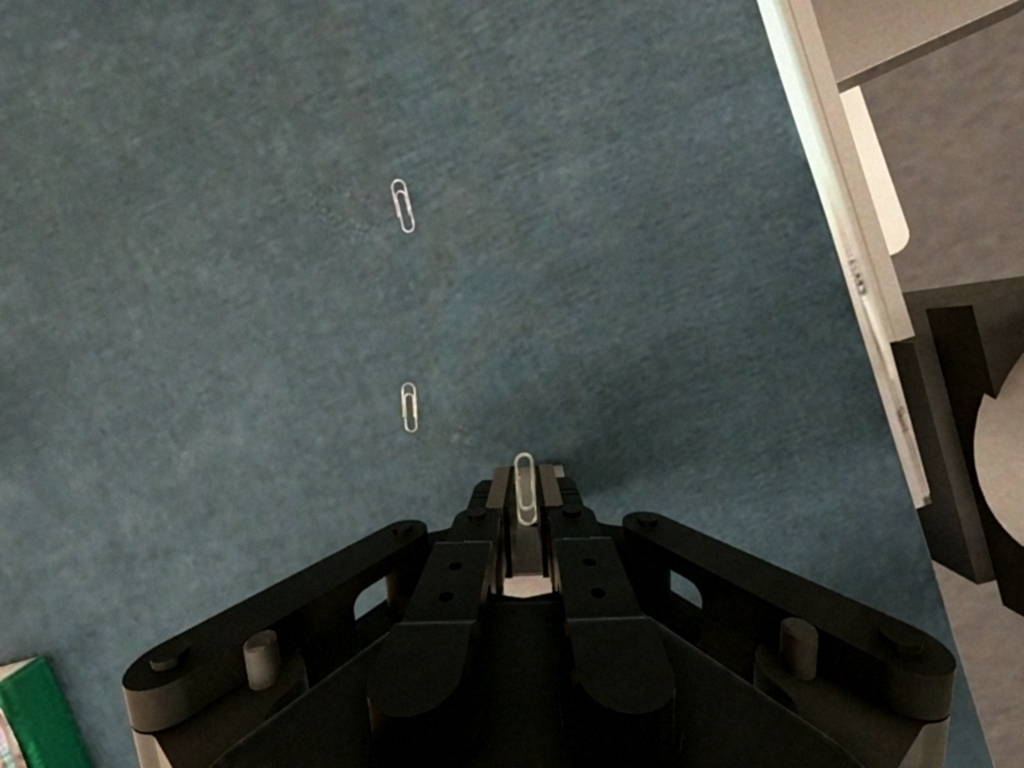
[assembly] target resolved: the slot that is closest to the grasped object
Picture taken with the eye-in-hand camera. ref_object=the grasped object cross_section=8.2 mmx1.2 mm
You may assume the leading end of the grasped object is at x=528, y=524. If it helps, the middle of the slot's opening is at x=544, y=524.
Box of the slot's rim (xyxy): [531, 522, 557, 526]
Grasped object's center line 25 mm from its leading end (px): x=525, y=462
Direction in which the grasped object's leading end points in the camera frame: [0.05, 0.98, 0.17]
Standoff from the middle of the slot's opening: 1.4 mm
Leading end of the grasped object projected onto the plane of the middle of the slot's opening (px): x=528, y=528
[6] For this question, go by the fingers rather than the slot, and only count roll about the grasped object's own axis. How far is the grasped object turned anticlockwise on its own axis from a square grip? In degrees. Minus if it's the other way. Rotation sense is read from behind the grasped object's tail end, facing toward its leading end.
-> 16
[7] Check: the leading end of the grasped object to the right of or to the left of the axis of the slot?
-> Left
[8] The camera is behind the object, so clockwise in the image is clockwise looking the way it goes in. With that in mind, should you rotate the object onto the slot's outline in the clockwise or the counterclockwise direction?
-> Rotate it in the clockwise direction.
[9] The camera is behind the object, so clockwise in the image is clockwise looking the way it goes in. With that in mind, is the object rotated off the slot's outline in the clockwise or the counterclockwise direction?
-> It's rotated off in the counterclockwise direction.
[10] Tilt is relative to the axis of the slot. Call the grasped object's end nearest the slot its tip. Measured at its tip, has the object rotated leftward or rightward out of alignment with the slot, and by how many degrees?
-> Leftward, 2°
